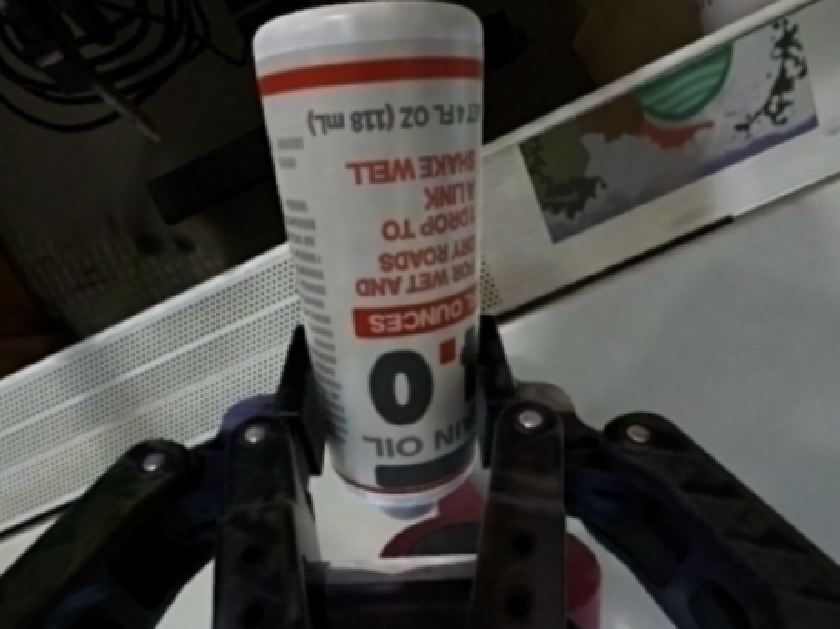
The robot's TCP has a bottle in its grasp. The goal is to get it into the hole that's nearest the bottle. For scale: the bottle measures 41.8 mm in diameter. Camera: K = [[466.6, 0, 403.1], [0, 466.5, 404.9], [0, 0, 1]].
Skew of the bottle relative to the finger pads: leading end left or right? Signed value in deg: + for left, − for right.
0

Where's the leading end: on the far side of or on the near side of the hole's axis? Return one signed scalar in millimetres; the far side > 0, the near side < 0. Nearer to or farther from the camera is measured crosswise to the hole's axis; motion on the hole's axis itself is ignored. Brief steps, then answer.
Leading end at [407, 498], hole at [484, 556]
Gap along the axis ≈ 19.6 mm
Pushed straight in, it lands at [410, 556]
Its miss has a component of 1.0 px to the far side
Scale that way ≈ 1.65 px/mm
Offset = 1.0 / 1.65 = 0.6 mm
Final answer: 0.6

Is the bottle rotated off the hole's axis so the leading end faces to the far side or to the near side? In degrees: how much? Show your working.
If it were straight, the bottle would be seen about 67° from end-on
It's seen about 48° from end-on
Its rear end leans 67 - 48 = 19° to the near side, so its leading end points to the far side
Final answer: far side, 19°

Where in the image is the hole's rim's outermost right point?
[554, 554]

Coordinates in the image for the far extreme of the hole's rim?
[478, 524]

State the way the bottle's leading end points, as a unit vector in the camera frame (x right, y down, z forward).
[0.07, 0.85, 0.52]

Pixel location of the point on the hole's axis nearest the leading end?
[483, 496]

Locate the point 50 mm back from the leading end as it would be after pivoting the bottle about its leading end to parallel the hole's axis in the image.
[397, 334]
